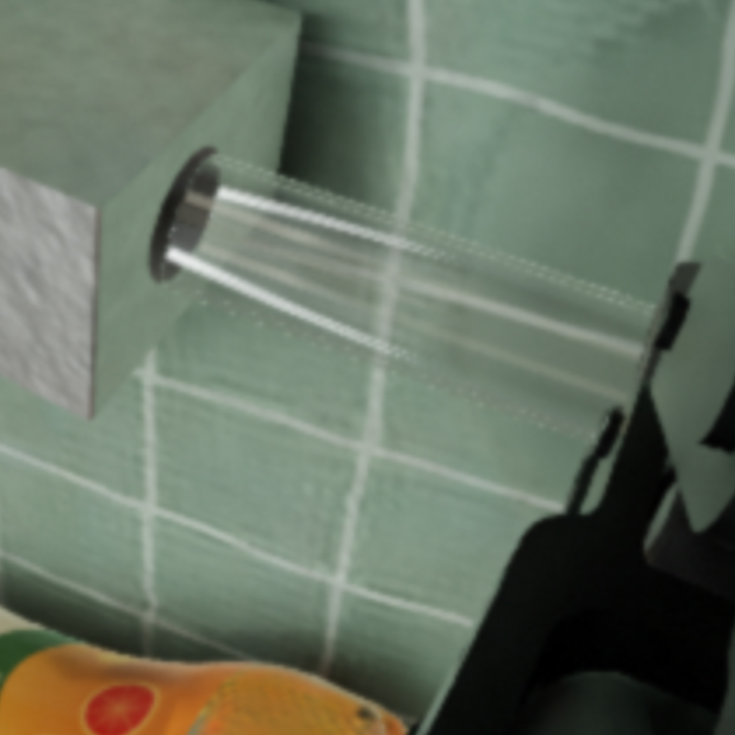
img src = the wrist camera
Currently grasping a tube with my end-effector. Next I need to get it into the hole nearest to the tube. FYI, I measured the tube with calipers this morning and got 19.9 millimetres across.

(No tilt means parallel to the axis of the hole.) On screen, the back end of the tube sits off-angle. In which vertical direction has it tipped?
Up

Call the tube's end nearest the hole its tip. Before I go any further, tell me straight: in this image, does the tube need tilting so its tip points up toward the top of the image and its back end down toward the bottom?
Yes

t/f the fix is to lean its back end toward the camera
true

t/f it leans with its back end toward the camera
false

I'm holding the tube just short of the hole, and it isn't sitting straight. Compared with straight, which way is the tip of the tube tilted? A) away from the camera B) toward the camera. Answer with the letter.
B

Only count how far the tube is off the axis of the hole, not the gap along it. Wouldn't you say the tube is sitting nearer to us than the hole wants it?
Yes

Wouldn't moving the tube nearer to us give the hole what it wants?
No

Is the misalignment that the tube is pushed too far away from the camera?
No
